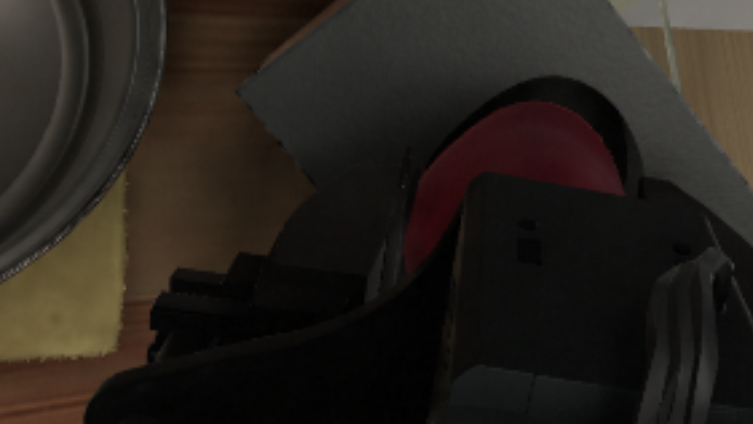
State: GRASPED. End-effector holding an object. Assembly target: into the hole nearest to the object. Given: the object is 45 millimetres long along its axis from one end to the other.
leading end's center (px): (521, 213)
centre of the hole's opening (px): (538, 193)
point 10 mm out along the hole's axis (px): (541, 211)
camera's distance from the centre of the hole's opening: 19.7 cm
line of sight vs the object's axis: 18°
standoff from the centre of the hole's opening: 2.2 mm
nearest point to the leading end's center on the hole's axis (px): (539, 197)
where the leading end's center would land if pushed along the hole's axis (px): (521, 209)
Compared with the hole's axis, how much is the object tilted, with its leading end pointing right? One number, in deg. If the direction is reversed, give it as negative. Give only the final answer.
0
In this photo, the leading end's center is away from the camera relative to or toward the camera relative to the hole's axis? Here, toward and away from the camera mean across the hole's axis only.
away
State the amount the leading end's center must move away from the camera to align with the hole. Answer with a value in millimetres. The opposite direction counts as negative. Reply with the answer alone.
-2.5
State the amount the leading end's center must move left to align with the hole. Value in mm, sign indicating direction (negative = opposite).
-3.6
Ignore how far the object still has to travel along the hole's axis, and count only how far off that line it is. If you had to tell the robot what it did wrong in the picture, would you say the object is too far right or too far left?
I'd say it's too far left.
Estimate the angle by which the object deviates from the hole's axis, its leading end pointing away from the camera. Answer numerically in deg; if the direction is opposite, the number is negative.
1
